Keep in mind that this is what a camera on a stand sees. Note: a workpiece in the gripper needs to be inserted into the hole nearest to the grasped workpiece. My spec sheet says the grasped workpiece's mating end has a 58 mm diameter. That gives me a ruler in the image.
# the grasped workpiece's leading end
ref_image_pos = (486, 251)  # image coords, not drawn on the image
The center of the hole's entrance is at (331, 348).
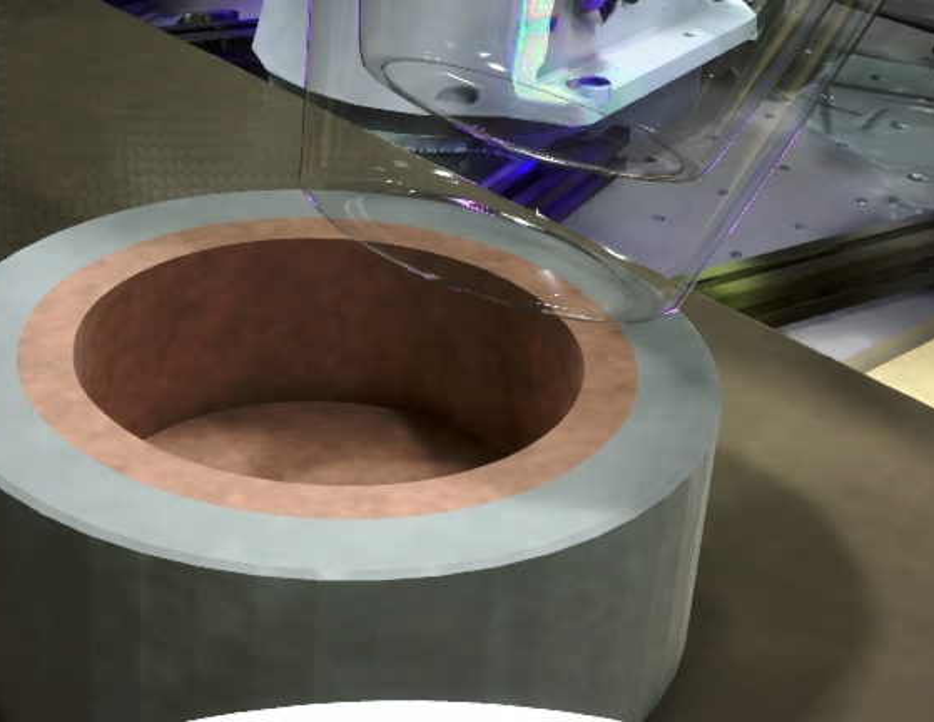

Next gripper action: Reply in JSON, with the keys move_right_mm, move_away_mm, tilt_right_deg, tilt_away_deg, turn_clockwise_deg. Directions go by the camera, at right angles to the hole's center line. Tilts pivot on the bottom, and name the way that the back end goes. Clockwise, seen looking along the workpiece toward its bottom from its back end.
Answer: {"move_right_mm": -17.4, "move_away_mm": -5.1, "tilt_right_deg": -15, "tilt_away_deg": -11, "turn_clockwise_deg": 0}
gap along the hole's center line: 1.15 cm
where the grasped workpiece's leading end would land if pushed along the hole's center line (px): (479, 337)
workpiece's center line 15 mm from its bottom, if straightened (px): (496, 133)
